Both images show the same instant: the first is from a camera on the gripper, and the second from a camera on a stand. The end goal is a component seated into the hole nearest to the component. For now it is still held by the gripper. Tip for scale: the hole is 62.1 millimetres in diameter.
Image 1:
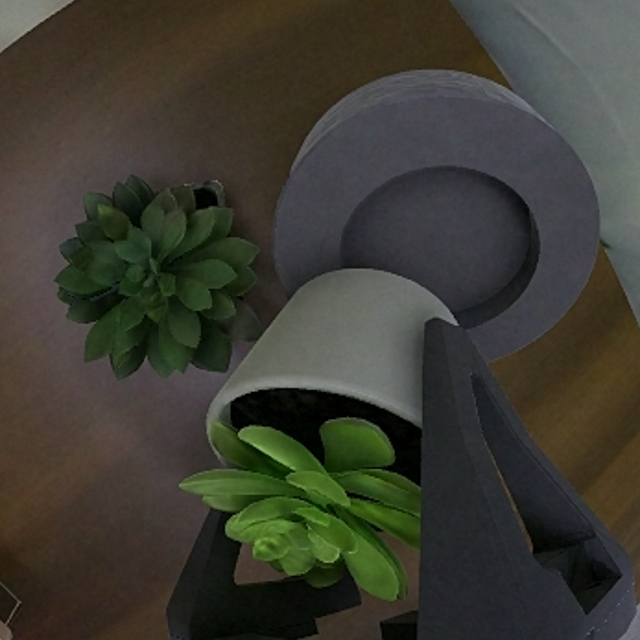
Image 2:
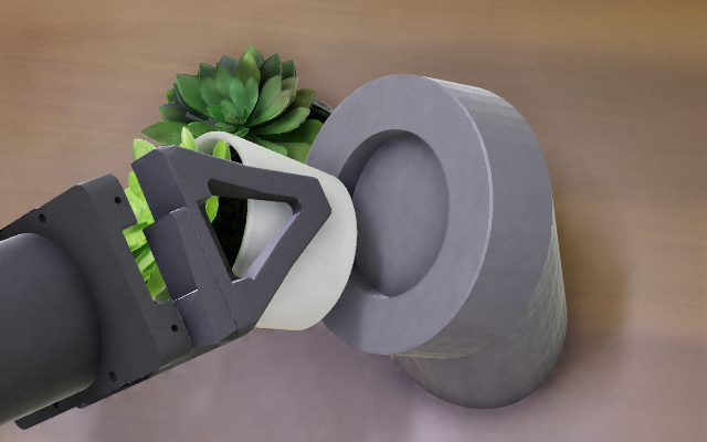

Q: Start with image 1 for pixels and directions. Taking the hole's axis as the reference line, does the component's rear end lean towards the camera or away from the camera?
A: towards

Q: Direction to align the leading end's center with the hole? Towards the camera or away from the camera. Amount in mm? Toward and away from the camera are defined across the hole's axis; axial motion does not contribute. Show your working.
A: Image 1: leading end at [372, 341], hole at [441, 260]
Image 2: leading end at [312, 252], hole at [387, 213]
Let g be the gap along the axis, d the offset away from image 1's camera, and s the offset to the right in image 1
s ≈ -23.2 mm
In image 1 it looks 22.1 mm out along the axis: 0.58 g + 0.81 d + 0.12 s = 22.1
In image 2 it looks 18.3 mm across the axis (down is positive): 0.97 d + 0.26 s = 18.3
Solving: g = 7.9 mm, d = 25.1 mm
So: towards, 25.1 mm

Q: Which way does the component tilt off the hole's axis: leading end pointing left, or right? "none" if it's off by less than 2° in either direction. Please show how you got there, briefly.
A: Leading end at [372, 341]
50 mm back along its center line: [333, 471]
If it were straight, that would be at [369, 477]
The difference has a component of 34.4 px left
At about 3.89 px/mm, that's 34.4 / 3.89 = 8.8 mm
Its rear end leans asin(8.8 / 50) = 10° that way, so its leading end points right
So: right
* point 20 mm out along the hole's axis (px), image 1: [448, 302]
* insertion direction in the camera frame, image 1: [0.01, -0.64, 0.76]
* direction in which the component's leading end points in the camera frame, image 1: [0.19, -0.61, 0.77]
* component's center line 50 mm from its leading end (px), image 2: [199, 225]
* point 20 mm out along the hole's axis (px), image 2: [348, 207]
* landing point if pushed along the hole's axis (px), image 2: [327, 254]
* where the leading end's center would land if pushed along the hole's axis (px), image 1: [372, 325]

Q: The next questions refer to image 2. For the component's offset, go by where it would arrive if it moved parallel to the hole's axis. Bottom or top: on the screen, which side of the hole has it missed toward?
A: bottom

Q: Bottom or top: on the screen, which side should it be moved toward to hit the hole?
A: top
